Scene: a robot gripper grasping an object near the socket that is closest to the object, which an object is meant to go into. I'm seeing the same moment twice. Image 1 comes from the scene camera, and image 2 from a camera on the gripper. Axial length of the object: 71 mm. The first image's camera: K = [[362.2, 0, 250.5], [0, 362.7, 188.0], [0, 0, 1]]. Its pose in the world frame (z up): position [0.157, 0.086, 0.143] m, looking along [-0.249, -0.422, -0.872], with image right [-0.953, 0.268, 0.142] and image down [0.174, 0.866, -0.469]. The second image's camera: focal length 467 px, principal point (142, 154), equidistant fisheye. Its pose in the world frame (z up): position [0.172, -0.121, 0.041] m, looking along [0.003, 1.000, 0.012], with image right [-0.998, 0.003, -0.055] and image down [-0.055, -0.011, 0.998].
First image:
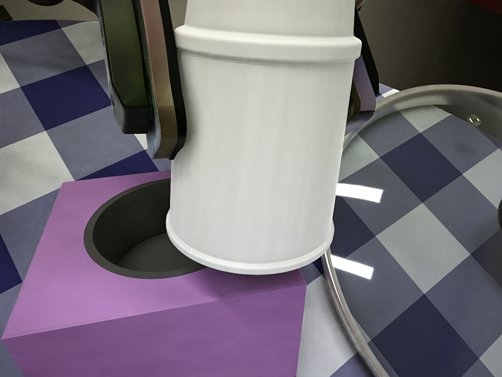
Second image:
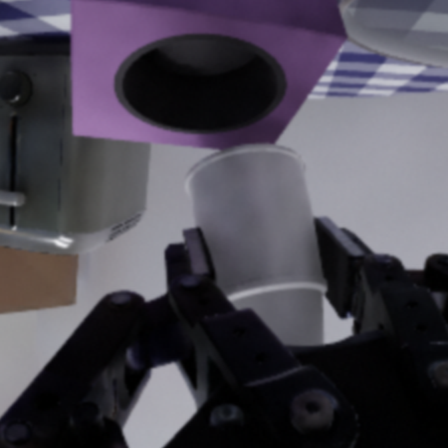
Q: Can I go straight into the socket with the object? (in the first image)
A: No. Tilt the object's tail end 5.0° to the left and 5.7° nearer to the camera, pivoting on its leading end. Shift the object 24.9 mm to the left and 26.5 mm further from the camera. Then guide it straight in.
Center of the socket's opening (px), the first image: (170, 218)
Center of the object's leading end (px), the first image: (250, 222)
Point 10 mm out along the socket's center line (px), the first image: (166, 195)
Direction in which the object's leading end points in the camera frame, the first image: [-0.06, 0.89, 0.46]
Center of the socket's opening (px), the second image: (200, 90)
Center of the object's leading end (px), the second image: (245, 176)
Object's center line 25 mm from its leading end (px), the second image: (256, 237)
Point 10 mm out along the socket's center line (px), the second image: (201, 115)
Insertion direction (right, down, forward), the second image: [0.05, -0.88, 0.48]
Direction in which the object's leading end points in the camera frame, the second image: [-0.05, -0.83, 0.55]
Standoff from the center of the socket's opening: 16.2 mm
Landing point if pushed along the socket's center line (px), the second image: (243, 139)
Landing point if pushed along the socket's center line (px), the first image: (250, 263)
